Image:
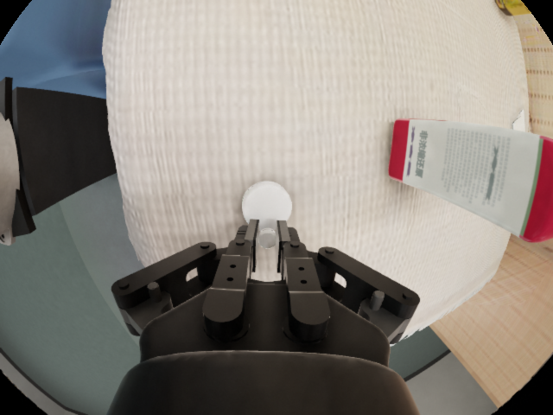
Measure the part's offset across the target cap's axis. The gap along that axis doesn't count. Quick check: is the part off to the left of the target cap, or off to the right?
It's off to the left.
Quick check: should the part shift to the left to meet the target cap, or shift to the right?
It should shift to the right.
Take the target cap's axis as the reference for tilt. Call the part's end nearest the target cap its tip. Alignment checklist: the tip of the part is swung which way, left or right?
right
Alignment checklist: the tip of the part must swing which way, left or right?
left
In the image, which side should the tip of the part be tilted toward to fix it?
Left
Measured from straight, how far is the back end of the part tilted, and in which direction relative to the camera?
13°, toward the camera
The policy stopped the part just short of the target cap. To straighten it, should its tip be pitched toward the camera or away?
Its tip should be pitched toward the camera.
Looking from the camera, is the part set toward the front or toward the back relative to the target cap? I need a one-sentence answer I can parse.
It is set toward the back.
